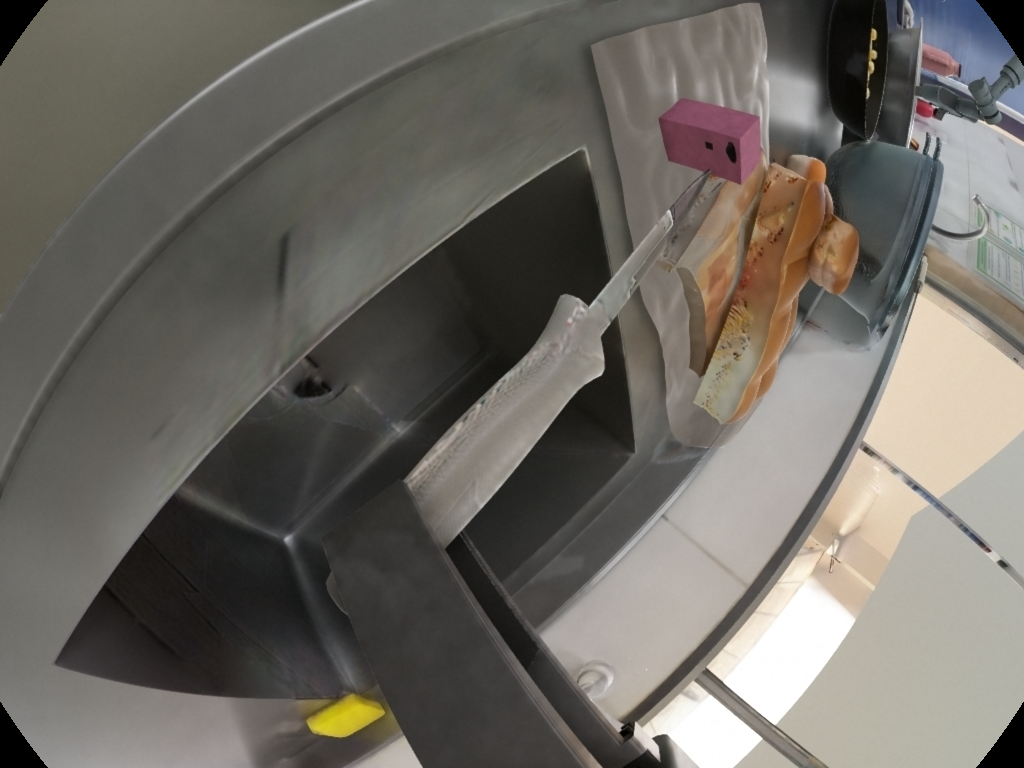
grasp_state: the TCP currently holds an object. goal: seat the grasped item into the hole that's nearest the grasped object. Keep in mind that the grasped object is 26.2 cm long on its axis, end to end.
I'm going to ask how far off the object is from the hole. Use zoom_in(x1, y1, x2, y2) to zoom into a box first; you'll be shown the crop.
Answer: zoom_in(660, 100, 760, 200)
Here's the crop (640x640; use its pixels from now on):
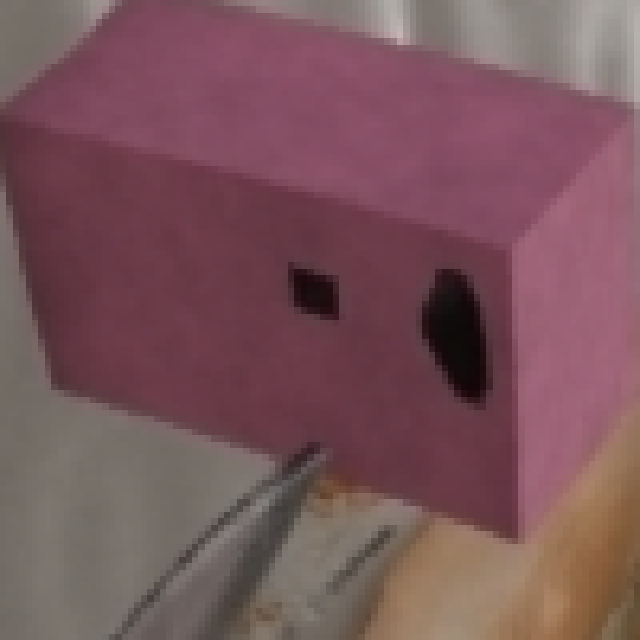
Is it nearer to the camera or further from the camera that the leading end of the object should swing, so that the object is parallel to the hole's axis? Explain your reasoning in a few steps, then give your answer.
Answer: If it were straight, the object would be seen about 46° from end-on
It's seen about 31° from end-on
Its back end leans 46 - 31 = 15° nearer to the camera, so its leading end points further from the camera
So: nearer
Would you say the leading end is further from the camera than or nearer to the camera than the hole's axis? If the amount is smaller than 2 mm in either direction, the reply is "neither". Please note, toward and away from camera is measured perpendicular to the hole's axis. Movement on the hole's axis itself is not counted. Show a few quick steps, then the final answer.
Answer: Leading end at [319, 455], hole at [453, 335]
Gap along the axis ≈ 30.0 mm
Pushed straight in, it lands at [460, 299]
Its miss has a component of 31.2 px nearer to the camera
Scale that way ≈ 7.16 px/mm
Offset = 31.2 / 7.16 = 4.4 mm
So: nearer
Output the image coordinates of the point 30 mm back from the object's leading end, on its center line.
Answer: [204, 595]
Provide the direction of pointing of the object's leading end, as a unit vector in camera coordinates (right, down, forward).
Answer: [0.62, -0.71, 0.32]
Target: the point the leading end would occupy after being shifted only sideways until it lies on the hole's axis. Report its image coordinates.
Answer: [314, 492]
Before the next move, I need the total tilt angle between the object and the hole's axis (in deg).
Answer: 15°
